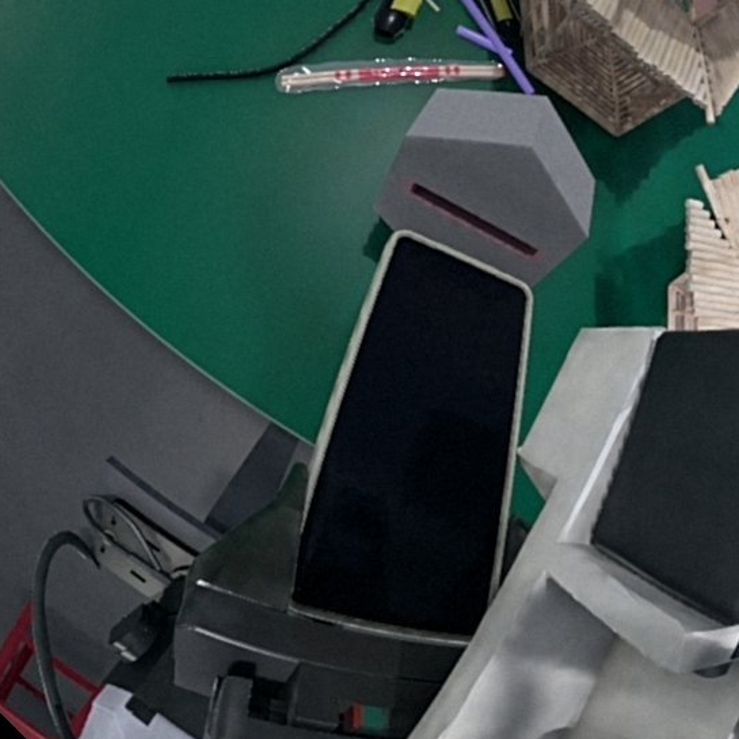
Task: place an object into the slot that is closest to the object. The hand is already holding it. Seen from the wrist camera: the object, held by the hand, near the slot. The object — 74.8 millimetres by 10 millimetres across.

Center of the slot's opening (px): (474, 222)
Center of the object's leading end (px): (464, 261)
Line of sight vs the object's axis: 50 degrees
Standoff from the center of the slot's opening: 30.3 mm
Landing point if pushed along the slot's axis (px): (480, 217)
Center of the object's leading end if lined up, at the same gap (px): (457, 264)

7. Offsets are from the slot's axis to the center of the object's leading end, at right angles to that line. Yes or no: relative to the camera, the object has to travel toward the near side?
No

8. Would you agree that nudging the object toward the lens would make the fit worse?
Yes

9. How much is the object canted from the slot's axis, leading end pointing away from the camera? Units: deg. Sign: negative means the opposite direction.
3

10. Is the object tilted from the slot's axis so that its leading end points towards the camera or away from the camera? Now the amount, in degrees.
3 degrees away

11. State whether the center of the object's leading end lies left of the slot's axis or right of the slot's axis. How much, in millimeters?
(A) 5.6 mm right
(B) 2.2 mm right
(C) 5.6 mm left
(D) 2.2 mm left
B

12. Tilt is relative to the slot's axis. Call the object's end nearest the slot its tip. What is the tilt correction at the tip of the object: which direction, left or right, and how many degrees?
Right, 6°

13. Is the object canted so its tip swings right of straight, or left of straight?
Left
